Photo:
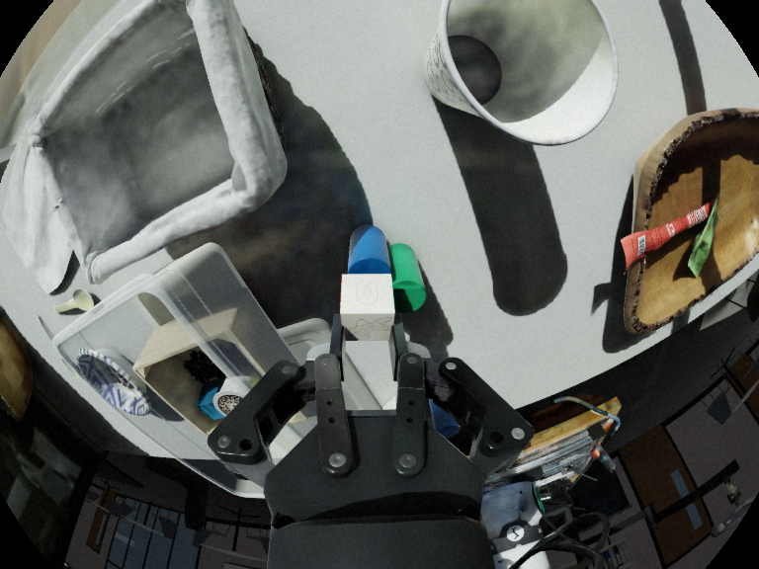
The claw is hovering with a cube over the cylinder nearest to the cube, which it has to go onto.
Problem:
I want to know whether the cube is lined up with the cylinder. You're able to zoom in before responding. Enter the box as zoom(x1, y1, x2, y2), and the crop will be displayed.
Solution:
zoom(310, 220, 440, 350)
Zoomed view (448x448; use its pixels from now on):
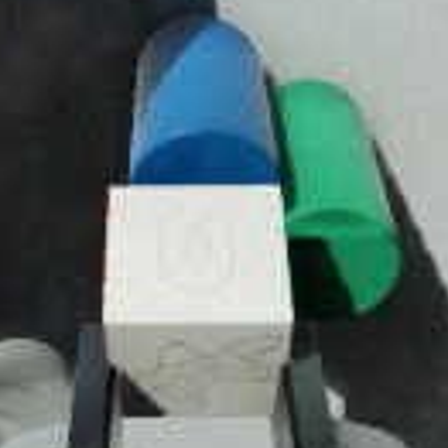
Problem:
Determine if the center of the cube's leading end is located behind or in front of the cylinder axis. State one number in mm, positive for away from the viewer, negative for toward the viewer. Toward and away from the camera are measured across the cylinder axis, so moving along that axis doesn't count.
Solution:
+4.4
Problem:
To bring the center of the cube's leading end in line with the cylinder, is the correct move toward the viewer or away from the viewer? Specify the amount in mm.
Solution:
toward, 4.4 mm
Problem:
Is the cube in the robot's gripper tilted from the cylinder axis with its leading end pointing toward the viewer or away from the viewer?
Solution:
toward
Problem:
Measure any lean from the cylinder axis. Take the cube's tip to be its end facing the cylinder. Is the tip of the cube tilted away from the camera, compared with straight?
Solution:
No
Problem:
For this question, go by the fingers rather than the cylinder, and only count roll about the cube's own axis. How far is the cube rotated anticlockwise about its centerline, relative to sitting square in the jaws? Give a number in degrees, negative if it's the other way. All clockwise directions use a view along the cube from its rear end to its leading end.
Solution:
0
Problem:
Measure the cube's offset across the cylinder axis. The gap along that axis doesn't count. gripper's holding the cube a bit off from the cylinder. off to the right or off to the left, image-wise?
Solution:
to the left
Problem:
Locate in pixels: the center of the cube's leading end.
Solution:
x=195, y=238
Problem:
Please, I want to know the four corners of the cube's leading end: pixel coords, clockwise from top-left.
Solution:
x=109, y=183, x=281, y=182, x=272, y=287, x=118, y=288
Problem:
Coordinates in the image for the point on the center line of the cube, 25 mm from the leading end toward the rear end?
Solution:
x=197, y=349
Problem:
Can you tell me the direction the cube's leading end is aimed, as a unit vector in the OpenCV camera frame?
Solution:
[-0.04, -0.75, 0.67]
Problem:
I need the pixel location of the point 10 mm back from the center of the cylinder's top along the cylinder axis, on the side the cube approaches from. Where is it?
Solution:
x=206, y=225
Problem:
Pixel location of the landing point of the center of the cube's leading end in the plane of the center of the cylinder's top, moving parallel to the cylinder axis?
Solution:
x=195, y=217
